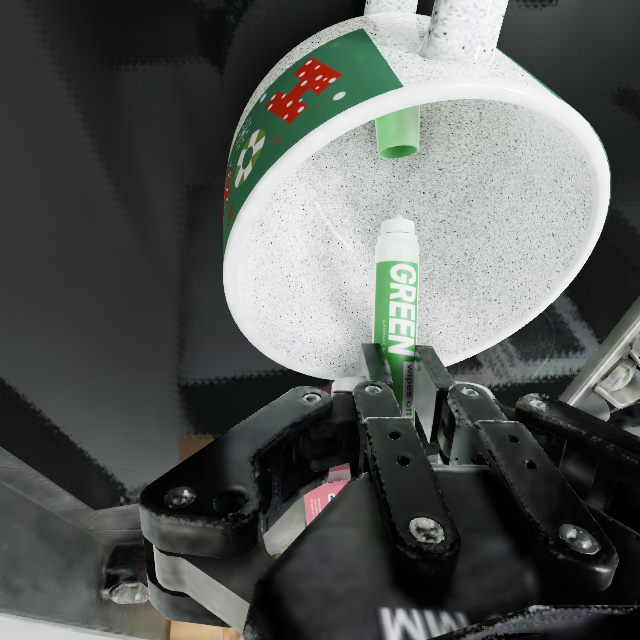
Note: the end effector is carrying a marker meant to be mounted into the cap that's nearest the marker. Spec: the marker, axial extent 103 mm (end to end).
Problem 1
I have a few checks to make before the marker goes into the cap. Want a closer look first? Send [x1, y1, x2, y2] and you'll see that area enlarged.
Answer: [270, 80, 540, 350]
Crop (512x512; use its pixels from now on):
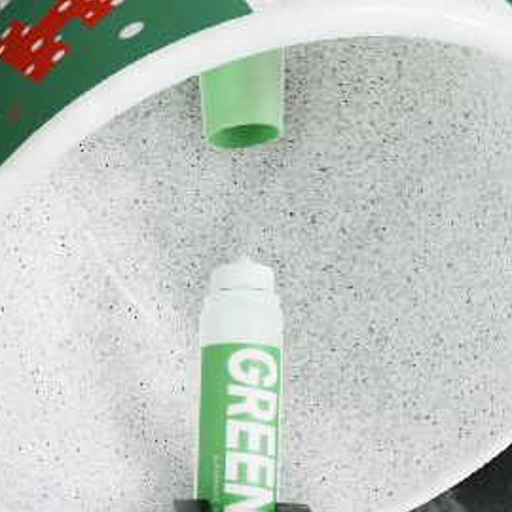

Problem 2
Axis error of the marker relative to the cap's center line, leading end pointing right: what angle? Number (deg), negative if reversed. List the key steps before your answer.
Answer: Leading end at [242, 255]
50 mm back along its center line: [235, 484]
If it were straight, that would be at [252, 483]
The difference has a component of 15.8 px left
At about 4.65 px/mm, that's 15.8 / 4.65 = 3.4 mm
Its rear end leans asin(3.4 / 50) = 4° that way, so its leading end points right
Final answer: 4

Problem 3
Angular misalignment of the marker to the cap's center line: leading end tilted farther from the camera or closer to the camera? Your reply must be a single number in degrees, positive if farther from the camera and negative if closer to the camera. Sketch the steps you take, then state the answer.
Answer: If it were straight, the marker would be seen about 80° from end-on
It's seen about 73° from end-on
Its rear end leans 80 - 73 = 7° closer to the camera, so its leading end points farther from the camera
Final answer: 7

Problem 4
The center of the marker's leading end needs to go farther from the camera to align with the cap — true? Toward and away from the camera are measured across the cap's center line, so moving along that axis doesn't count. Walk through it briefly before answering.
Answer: Leading end at [242, 255], cap at [243, 136]
Gap along the axis ≈ 22.7 mm
Pushed straight in, it lands at [238, 149]
Its miss has a component of 12.6 px farther from the camera
Scale that way ≈ 1.49 px/mm
Offset = 12.6 / 1.49 = 8.5 mm
Final answer: No
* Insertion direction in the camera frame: [-0.05, -1.00, -0.05]
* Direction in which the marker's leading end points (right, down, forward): [0.04, -1.00, 0.05]
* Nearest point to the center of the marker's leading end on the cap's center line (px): [248, 247]
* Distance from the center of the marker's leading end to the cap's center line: 8.5 mm
